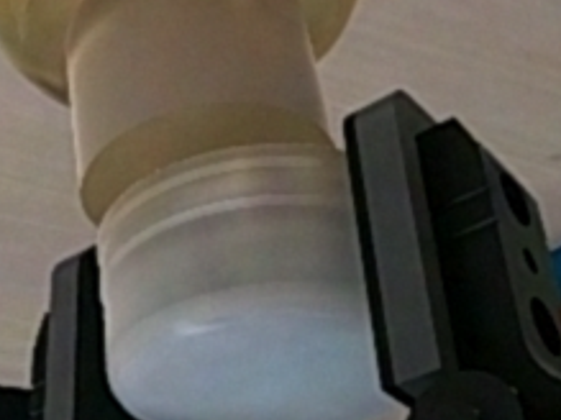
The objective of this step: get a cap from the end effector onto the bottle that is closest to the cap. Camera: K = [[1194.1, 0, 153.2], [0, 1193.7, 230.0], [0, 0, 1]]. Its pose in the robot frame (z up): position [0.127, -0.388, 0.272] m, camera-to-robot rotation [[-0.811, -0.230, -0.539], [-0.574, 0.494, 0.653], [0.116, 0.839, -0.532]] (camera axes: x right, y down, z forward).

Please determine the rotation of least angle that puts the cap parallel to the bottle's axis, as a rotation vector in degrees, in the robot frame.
[3, -3, 0]
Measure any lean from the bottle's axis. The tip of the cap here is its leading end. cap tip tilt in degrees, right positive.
3.9
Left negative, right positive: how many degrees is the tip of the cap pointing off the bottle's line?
3.9°
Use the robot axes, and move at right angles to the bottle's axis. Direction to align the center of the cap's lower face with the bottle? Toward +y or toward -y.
+y
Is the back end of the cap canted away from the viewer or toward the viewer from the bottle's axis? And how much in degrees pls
0.0°
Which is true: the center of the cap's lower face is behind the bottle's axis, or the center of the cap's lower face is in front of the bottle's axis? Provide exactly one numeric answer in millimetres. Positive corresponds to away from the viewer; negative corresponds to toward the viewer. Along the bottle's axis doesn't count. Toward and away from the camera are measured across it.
-3
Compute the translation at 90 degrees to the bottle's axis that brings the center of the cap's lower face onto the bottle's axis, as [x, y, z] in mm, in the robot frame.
[1.3, 5.8, 0.0]
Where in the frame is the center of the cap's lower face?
(257, 236)
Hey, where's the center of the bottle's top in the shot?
(209, 184)
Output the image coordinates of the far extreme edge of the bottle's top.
(223, 249)
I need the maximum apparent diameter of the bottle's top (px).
261
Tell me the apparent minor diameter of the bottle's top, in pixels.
146
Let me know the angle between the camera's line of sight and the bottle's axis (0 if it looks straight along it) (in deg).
56.1
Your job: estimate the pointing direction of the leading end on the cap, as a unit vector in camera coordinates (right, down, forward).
[-0.05, -0.85, 0.53]
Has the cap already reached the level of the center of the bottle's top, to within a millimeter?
no
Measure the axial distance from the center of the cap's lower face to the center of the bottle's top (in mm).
11
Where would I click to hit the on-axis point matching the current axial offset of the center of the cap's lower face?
(222, 256)
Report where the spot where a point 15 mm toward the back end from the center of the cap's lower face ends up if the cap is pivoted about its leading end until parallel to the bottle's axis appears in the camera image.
(277, 340)
